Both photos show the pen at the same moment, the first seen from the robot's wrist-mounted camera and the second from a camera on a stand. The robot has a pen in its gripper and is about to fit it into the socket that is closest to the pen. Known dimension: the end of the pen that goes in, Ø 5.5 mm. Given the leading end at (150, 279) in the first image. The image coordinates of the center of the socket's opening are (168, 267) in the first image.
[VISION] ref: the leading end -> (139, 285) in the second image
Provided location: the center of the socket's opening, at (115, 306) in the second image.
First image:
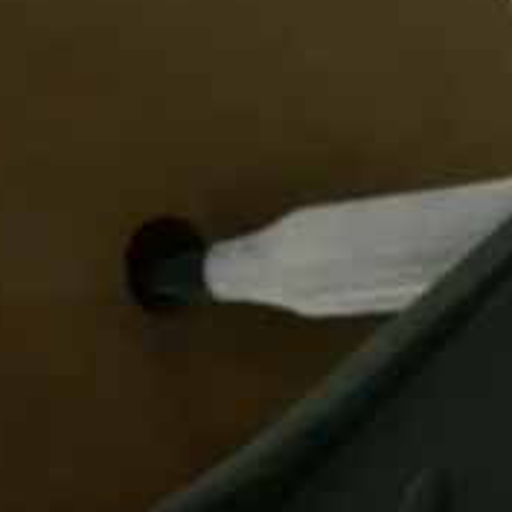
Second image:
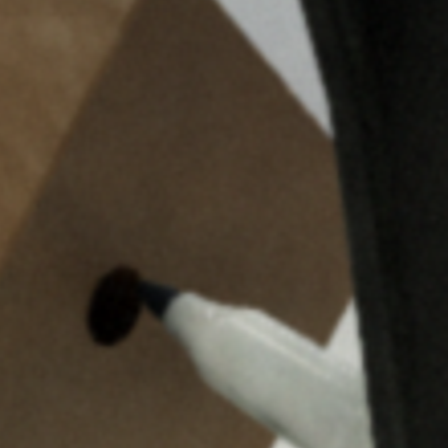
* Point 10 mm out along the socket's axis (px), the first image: (249, 259)
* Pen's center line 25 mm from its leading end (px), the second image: (310, 398)
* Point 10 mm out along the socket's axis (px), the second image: (195, 331)
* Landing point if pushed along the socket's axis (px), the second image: (130, 282)
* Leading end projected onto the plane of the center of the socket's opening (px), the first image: (141, 280)

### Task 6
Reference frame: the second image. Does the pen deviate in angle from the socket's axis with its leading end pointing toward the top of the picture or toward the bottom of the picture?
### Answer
Up

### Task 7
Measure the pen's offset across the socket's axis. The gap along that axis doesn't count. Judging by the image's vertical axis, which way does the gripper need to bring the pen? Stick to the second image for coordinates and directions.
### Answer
Down

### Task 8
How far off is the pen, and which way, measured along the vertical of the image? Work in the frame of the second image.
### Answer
2.7 mm toward the top

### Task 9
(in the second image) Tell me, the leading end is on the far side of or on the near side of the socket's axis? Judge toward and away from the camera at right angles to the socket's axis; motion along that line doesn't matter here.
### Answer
Far side

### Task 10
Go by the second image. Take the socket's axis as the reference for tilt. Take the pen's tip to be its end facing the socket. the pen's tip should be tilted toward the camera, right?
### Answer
yes
